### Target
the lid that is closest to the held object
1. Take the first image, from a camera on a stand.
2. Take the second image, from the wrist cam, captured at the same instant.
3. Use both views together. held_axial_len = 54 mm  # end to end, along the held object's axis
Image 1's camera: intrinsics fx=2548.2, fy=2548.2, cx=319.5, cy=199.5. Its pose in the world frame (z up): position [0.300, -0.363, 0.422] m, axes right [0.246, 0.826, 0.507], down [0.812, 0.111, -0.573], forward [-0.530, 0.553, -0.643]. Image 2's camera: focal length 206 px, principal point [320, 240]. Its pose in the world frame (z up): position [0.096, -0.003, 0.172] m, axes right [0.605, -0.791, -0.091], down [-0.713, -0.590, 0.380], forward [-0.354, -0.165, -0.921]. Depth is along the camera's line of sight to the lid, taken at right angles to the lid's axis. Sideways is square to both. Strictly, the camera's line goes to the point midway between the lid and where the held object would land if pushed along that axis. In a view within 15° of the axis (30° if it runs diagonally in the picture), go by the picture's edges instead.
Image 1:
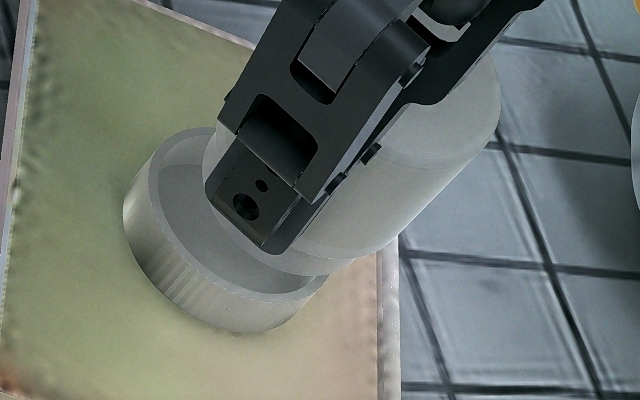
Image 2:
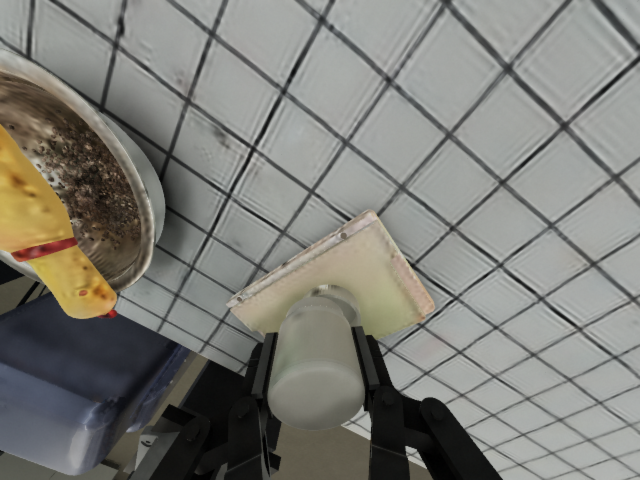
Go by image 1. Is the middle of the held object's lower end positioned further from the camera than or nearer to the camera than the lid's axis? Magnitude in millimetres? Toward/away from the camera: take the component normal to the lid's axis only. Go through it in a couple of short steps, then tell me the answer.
Image 1: leading end at [288, 192], lid at [243, 212]
Image 2: leading end at [314, 320], lid at [328, 320]
Let g be the gap along the axis, d the offset away from image 1's camera, and s the offset to the right in image 1
s ≈ 4.5 mm
In image 1 it looks 9.8 mm out along the axis: 0.75 g + 0.66 d = 9.8
In image 2 it looks -10.0 mm across the axis (right is positive): -0.99 d - 0.17 s = -10.0
Solving: g = 4.9 mm, d = 9.3 mm
Answer: further, 9.3 mm

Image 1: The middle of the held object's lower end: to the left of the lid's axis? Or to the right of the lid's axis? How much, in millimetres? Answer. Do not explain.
right, 4.5 mm

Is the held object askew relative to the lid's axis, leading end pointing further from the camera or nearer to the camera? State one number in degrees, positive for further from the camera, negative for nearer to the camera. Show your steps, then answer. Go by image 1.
Leading end at [288, 192]
10 mm back along its center line: [308, 169]
If it were straight, that would be at [311, 166]
The difference has a component of 3.9 px nearer to the camera
At about 2.94 px/mm, that's 3.9 / 2.94 = 1.3 mm
Its back end leans asin(1.3 / 10) = 7° that way, so its leading end points further from the camera
Answer: 7
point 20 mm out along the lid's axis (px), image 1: [289, 159]
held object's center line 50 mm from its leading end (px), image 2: [316, 394]
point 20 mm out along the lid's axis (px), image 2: [327, 343]
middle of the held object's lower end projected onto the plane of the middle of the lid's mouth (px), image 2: [315, 316]
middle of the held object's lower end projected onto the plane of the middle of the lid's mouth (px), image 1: [277, 205]

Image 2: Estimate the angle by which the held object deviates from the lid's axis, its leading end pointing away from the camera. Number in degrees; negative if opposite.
2

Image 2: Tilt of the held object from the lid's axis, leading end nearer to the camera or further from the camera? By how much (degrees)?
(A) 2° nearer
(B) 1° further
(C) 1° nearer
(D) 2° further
D
